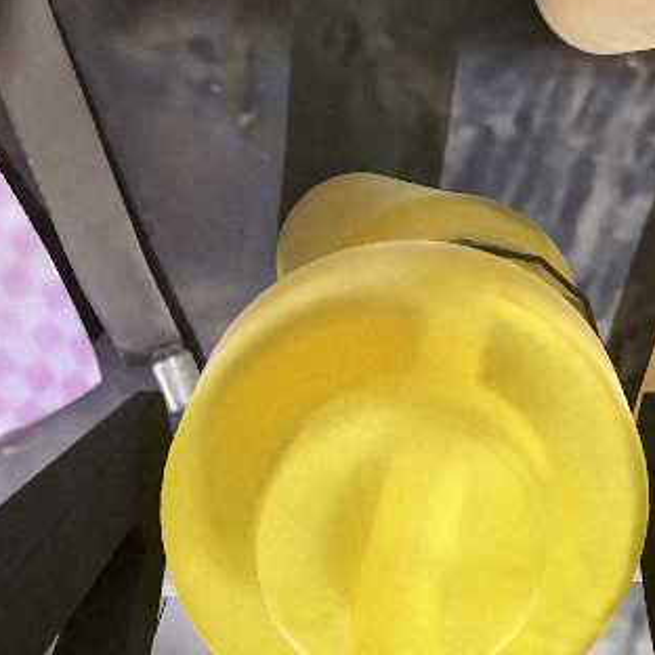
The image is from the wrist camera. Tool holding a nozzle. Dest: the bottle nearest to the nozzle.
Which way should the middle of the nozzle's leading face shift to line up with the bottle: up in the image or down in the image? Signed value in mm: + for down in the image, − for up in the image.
6.7
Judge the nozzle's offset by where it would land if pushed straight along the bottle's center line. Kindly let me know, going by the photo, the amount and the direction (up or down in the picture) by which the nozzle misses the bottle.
Up, 6.7 mm
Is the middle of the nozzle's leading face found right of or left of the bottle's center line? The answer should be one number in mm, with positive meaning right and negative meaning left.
-27.4
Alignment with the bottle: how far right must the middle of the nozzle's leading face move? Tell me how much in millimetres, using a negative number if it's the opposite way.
27.4
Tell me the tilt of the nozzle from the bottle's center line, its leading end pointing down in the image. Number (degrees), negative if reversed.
-10
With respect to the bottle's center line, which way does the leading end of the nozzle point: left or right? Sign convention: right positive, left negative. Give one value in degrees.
11
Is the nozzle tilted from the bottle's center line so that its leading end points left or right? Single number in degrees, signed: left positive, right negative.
-11
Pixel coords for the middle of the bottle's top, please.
[485, 373]
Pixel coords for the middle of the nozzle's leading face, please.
[404, 456]
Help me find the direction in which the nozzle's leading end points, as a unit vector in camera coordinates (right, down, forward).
[0.03, -0.29, 0.96]
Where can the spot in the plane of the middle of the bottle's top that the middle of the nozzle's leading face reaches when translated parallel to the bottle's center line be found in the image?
[345, 344]
